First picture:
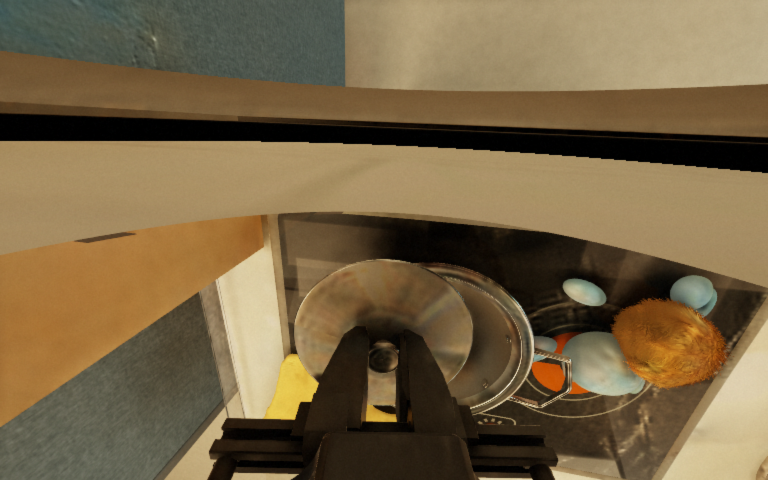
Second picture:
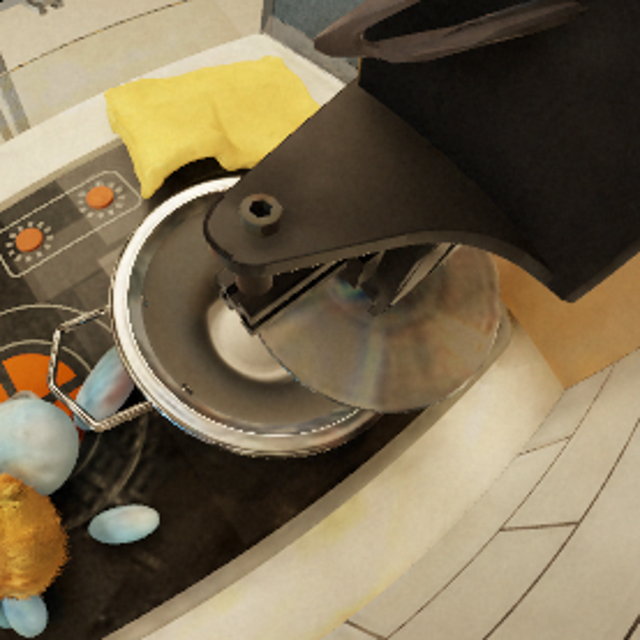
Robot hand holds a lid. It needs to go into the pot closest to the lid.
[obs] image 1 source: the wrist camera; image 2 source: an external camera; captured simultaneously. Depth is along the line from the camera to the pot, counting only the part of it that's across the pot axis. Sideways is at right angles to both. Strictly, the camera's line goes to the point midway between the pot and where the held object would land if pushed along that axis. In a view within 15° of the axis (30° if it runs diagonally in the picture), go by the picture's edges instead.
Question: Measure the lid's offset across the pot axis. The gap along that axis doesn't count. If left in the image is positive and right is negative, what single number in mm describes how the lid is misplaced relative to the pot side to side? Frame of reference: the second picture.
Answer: -26.6 mm

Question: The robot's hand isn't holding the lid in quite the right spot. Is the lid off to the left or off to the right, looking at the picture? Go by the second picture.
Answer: It's off to the right.

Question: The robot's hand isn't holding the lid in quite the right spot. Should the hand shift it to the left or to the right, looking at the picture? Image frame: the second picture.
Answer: It should shift it to the left.

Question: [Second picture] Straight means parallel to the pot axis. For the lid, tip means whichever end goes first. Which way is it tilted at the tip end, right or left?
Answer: right

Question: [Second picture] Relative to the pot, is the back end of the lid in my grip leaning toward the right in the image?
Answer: No

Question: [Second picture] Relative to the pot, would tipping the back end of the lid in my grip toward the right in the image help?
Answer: Yes

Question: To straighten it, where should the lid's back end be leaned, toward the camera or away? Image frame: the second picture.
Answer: It should be leaned away from the camera.
